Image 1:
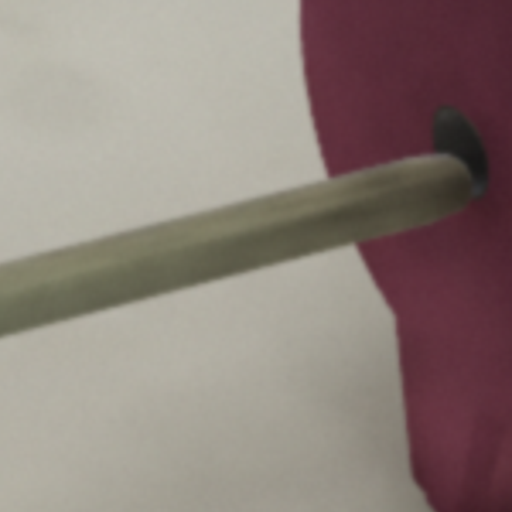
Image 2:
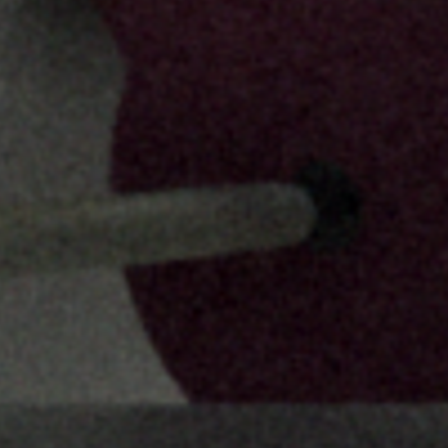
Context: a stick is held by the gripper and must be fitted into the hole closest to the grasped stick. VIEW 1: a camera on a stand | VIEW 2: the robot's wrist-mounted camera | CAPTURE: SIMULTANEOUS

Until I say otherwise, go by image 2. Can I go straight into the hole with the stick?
Not yet. Swing the stick's rear end 2° down in the image and 5° away from the camera, pivoting on its leading end. Shift the stick 1.8 mm toward the camera. Then push it straight in.
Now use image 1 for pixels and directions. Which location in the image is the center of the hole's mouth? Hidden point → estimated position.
[460, 152]
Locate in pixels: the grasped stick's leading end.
[462, 179]
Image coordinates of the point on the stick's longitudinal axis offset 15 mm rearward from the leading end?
[258, 232]
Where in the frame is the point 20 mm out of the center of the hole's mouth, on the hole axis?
[200, 242]
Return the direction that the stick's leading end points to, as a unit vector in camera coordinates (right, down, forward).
[0.95, -0.23, 0.20]
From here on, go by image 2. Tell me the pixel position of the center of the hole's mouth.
[323, 206]
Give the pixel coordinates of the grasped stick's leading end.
[297, 212]
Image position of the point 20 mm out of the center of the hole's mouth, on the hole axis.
[147, 236]
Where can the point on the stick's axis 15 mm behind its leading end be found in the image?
[179, 224]
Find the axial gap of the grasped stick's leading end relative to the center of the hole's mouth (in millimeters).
0.8
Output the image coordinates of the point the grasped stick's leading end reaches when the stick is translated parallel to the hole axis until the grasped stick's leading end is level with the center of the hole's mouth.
[304, 211]
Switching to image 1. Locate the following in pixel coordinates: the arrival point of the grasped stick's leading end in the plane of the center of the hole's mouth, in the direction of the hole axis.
[472, 175]
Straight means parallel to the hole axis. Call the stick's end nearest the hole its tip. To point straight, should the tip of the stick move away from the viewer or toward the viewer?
away
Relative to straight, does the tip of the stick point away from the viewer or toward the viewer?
toward
